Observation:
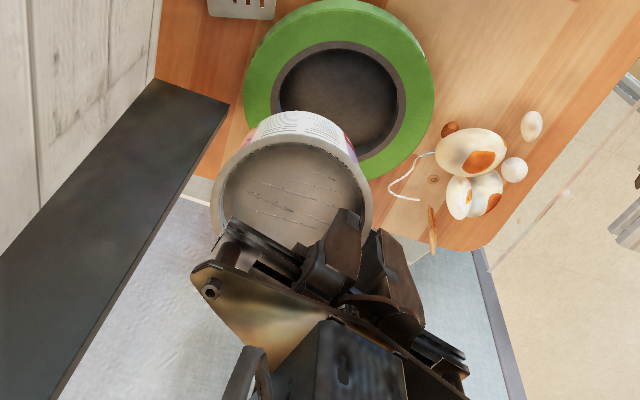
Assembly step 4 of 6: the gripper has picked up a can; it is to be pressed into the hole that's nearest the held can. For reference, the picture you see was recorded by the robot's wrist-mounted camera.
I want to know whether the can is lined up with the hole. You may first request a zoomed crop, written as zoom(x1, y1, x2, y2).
zoom(180, 0, 510, 330)
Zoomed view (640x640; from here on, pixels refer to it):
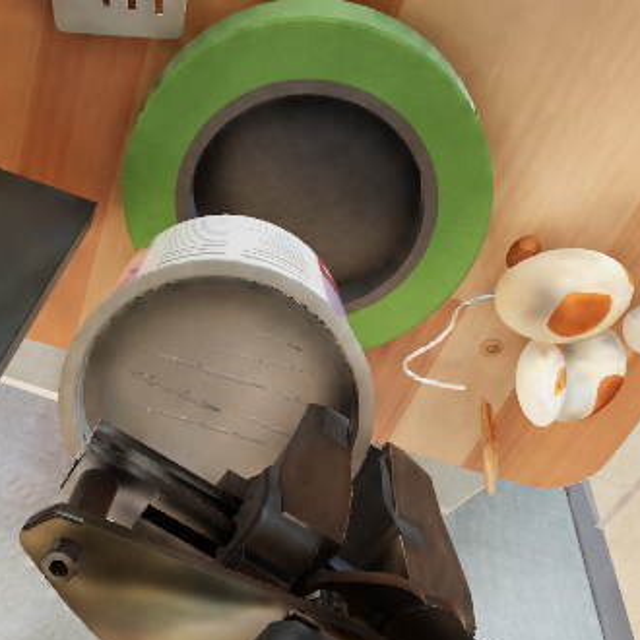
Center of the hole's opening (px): (305, 211)
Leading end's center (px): (227, 333)
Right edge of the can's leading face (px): (344, 343)
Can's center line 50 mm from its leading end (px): (218, 407)
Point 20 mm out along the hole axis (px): (304, 246)
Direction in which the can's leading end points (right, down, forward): [-0.01, -0.37, 0.93]
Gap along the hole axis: 33.7 mm
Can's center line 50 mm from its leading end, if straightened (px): (208, 463)
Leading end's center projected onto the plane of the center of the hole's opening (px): (236, 268)

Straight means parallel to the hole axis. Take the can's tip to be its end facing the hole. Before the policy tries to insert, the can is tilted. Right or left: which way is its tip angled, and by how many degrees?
Left, 2 degrees

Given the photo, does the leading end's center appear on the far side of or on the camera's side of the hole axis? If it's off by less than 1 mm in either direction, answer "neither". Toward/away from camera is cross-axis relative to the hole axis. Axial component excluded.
Far side

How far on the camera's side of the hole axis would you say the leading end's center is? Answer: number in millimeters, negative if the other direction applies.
-20.5

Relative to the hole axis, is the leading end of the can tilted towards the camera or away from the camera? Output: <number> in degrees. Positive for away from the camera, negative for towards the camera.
+17

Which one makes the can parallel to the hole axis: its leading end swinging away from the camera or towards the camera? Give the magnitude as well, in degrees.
Towards, 17°
